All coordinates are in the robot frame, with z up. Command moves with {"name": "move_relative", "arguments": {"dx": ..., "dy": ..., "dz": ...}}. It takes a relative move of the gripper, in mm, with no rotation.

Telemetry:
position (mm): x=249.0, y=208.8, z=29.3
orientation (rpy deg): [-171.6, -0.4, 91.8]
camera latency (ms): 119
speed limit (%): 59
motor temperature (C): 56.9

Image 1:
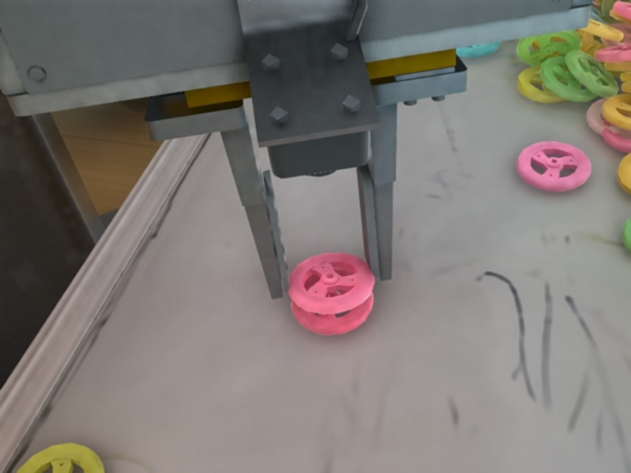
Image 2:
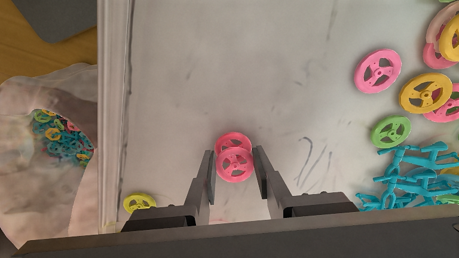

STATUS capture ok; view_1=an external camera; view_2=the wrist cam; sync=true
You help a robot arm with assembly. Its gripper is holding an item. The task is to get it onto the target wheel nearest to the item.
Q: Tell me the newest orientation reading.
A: [-171.6, -0.4, 91.8]
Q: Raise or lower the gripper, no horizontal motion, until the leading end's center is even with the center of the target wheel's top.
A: {"name": "move_relative", "arguments": {"dx": 0.0, "dy": 0.0, "dz": -10.7}}
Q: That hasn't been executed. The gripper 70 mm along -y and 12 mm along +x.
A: {"name": "move_relative", "arguments": {"dx": 12.0, "dy": -70.0, "dz": 0.0}}
